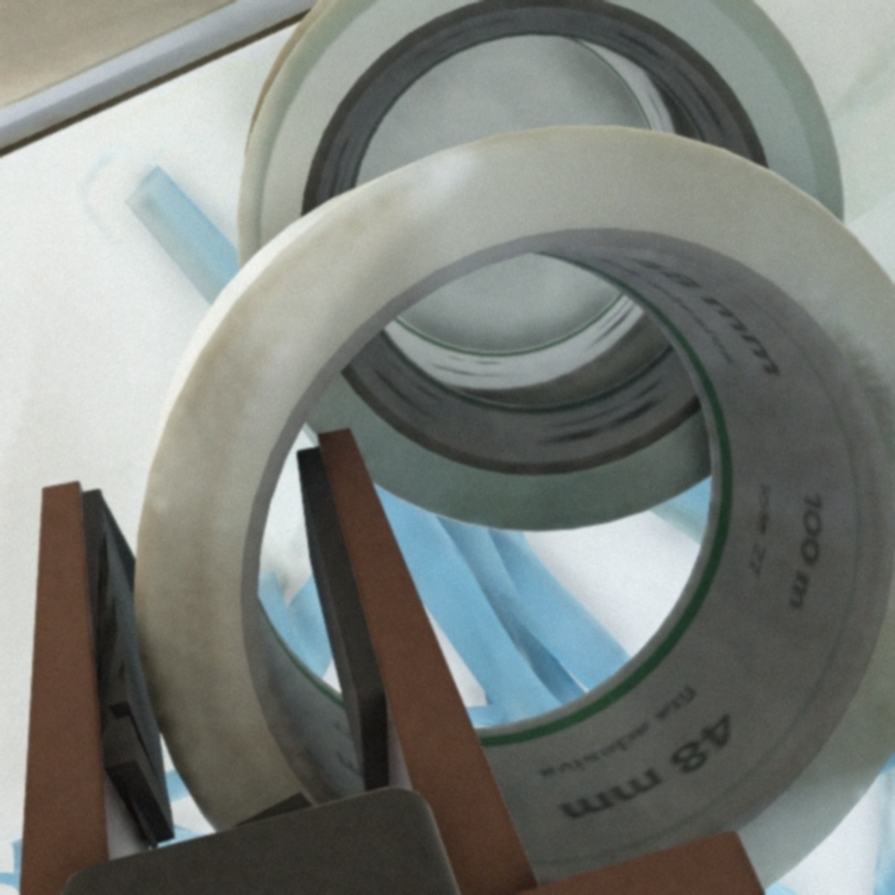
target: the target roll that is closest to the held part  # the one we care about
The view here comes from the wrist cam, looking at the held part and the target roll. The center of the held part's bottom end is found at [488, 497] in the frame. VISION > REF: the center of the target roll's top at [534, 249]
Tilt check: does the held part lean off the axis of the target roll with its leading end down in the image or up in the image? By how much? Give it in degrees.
down, 6 degrees

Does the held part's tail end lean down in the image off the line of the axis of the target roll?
no

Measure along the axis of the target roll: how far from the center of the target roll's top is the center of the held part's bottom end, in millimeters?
Hard to tell from nearly end-on: about 9 to 29 mm. A look from the side would settle it.

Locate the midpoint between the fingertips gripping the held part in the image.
[216, 524]

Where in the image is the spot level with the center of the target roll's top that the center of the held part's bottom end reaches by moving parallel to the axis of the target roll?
[491, 462]

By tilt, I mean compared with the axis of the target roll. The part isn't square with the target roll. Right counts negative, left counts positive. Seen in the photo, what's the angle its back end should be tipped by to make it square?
18°

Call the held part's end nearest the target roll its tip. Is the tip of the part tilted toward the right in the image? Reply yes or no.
no

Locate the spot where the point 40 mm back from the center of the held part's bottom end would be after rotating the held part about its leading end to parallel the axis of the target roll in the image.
[478, 598]

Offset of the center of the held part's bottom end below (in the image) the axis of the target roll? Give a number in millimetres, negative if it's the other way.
38.5

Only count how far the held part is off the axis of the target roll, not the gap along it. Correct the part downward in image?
No

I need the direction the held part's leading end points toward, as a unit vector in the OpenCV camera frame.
[-0.24, -0.17, 0.96]

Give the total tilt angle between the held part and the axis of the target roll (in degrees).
19 degrees

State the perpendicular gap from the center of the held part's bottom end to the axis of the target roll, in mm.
39.1 mm
